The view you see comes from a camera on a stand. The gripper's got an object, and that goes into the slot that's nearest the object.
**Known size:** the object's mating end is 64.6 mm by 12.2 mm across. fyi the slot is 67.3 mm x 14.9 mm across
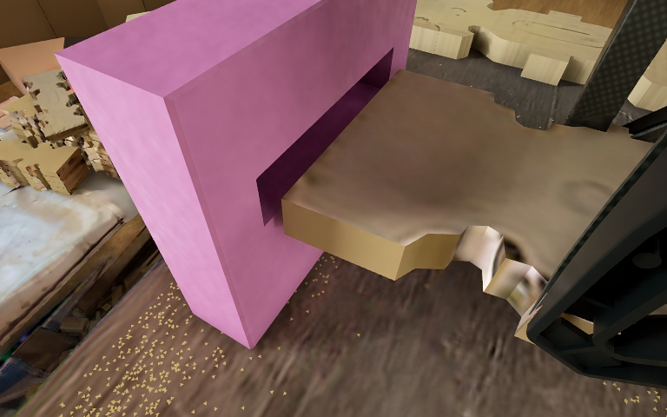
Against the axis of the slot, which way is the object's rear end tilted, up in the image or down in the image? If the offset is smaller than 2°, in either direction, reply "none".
none

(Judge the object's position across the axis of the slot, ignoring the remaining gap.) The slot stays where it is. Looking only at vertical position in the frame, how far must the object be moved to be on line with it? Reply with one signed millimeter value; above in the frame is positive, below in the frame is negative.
+2.8 mm

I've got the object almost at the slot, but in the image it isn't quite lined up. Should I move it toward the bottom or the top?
top

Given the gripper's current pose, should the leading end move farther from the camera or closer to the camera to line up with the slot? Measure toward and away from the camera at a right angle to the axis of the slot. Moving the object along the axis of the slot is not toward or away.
closer

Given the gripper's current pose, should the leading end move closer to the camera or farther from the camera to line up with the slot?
closer

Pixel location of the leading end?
(349, 139)

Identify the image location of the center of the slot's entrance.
(338, 124)

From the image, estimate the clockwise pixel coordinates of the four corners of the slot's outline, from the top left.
(255, 179), (393, 46), (387, 90), (264, 226)

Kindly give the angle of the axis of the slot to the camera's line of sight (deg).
67.5

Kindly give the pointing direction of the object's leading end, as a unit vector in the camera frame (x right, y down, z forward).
[-0.87, -0.37, 0.32]

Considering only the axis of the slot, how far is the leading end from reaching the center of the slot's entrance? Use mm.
3.4 mm

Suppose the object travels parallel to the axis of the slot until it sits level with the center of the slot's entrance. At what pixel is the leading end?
(338, 135)
